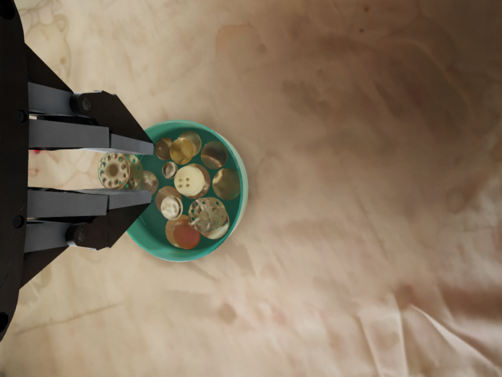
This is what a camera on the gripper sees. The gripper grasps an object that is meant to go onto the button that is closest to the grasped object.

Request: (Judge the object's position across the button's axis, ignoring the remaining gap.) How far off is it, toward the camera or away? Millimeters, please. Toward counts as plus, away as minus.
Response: +8.0 mm
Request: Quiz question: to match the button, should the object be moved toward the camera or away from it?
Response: Away from it
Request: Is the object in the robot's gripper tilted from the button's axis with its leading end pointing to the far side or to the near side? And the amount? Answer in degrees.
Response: near side, 4.2 degrees
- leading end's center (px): [127, 172]
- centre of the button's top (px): [145, 183]
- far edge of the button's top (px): [133, 183]
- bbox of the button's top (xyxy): [133, 170, 157, 196]
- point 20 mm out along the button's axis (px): [126, 184]
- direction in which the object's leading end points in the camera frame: [0.30, -0.02, 0.96]
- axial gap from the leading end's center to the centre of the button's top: 30.0 mm
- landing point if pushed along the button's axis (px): [156, 173]
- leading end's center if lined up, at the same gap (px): [115, 184]
